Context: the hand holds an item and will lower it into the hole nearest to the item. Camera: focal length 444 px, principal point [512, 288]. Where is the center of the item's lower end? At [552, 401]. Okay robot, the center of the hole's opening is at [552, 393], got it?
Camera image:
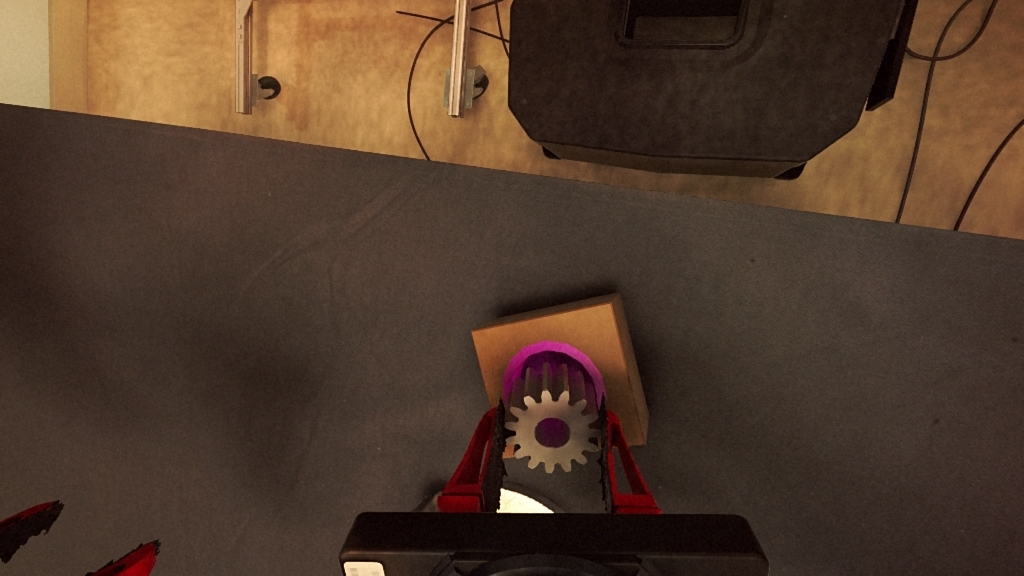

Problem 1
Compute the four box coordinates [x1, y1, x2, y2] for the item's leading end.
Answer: [508, 361, 596, 438]
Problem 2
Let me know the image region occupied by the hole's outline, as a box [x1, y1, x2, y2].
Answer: [511, 350, 596, 435]
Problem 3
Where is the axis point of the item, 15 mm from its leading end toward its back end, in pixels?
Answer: [552, 419]
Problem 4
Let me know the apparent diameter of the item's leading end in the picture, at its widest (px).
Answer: 88
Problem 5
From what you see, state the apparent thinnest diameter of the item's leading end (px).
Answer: 76
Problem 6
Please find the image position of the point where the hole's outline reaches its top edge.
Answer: [552, 350]
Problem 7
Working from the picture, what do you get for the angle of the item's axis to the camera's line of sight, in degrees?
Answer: 32.0
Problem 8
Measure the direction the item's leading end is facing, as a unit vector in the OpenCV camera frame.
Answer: [0.08, -0.30, 0.95]
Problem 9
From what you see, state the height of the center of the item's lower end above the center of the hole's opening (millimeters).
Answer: 10.0
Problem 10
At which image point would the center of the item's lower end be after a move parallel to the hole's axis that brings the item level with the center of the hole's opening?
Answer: [556, 394]
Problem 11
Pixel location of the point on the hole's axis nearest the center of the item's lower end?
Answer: [547, 400]
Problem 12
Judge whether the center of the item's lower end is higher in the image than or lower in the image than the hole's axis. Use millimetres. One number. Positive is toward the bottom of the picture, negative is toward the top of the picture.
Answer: 0.3
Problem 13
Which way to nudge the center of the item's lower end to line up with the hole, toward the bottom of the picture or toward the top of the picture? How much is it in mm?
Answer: 0.3 mm up
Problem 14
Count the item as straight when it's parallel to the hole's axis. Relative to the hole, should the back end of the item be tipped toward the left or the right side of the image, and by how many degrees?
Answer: Toward the left side, 14.1 degrees
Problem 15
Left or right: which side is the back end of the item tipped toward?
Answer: Right
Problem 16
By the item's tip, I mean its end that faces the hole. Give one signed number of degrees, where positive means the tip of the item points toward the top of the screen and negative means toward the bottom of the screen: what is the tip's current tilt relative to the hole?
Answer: 11.1
